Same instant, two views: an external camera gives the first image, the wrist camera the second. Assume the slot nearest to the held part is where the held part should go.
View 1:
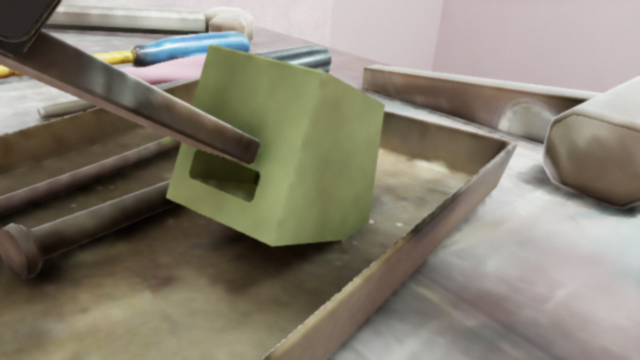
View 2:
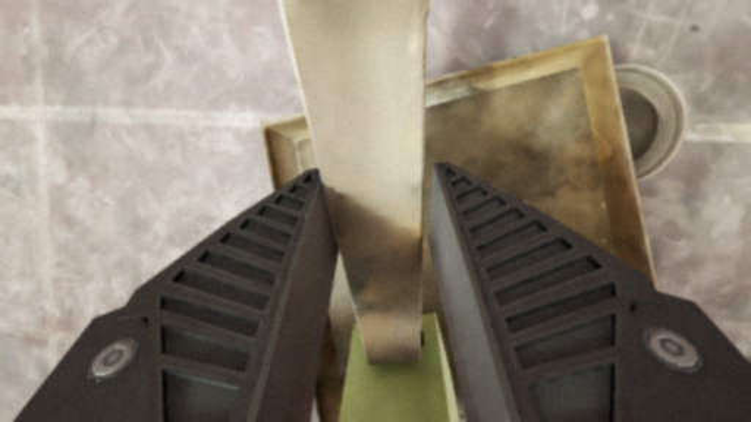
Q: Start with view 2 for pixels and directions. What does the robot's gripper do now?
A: Tilt the held part's back end 7 degrees left and 12 degrees away from the camera, pivoting on its leading end. Twist it 3 degrees clockwise, as seen from its back end. Shift the held part 3.3 mm right and 7.8 mm away from the camera. Then guide it straight in.

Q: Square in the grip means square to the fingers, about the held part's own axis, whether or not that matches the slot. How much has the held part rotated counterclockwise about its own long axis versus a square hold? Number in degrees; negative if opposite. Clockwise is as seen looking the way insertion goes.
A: 1
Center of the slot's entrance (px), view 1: (223, 174)
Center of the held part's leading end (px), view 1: (230, 146)
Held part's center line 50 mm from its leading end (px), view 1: (58, 66)
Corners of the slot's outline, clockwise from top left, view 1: (196, 147), (261, 172), (252, 203), (187, 176)
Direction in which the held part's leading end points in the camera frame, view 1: [0.56, 0.27, 0.78]
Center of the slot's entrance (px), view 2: (396, 341)
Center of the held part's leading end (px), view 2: (393, 356)
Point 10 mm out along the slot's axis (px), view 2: (391, 325)
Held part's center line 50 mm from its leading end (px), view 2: (385, 277)
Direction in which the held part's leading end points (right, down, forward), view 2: [0.09, 0.79, 0.61]
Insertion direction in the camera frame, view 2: [0.26, 0.86, 0.45]
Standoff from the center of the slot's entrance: 1.6 mm
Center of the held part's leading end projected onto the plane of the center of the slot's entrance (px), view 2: (394, 358)
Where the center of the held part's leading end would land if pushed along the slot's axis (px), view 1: (233, 146)

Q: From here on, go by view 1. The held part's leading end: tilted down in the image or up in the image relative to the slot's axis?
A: Down

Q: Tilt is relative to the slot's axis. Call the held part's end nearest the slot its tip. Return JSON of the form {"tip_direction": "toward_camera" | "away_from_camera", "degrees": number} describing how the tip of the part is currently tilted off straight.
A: {"tip_direction": "toward_camera", "degrees": 9}

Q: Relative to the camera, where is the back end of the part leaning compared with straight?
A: Away from the camera

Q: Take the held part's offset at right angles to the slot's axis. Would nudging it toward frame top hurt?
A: Yes

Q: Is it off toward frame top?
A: Yes
